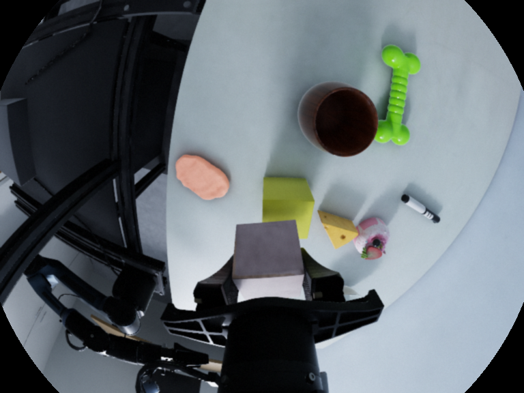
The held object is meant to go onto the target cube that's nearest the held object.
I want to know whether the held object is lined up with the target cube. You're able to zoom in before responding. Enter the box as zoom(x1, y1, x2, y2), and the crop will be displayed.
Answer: zoom(180, 150, 350, 320)
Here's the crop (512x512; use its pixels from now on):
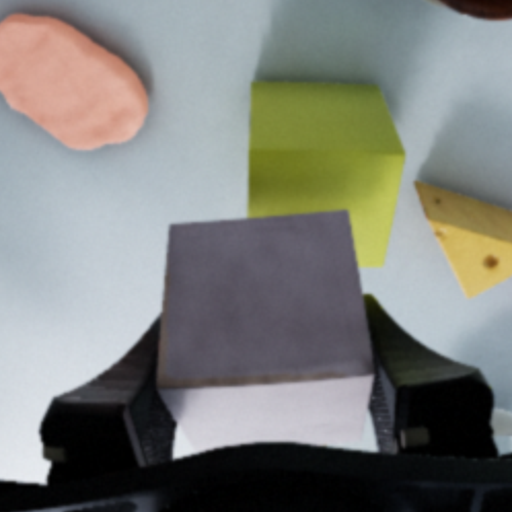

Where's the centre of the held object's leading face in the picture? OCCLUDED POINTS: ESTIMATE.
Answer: (265, 268)

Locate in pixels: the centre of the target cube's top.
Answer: (322, 214)

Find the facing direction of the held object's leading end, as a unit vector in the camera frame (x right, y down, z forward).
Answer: [-0.02, -0.67, 0.74]

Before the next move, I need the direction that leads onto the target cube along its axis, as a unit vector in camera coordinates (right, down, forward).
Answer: [0.02, -0.51, 0.86]

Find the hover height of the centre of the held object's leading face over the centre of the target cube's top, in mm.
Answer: 26 mm

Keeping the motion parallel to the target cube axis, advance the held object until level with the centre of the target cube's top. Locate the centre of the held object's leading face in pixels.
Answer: (264, 223)

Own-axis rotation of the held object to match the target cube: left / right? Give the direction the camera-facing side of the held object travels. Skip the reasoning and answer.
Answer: right

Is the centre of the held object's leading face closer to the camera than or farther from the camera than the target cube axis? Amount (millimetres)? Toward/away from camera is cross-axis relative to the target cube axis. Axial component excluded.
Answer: farther, 2 mm

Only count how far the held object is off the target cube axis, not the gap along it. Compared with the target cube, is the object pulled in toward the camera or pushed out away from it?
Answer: Pushed out

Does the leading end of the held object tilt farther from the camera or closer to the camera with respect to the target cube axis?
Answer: closer

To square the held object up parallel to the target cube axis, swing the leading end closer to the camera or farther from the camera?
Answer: farther

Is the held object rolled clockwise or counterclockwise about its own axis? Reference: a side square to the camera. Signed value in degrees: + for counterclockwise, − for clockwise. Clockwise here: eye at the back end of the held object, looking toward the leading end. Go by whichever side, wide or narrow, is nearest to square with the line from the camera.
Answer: 3
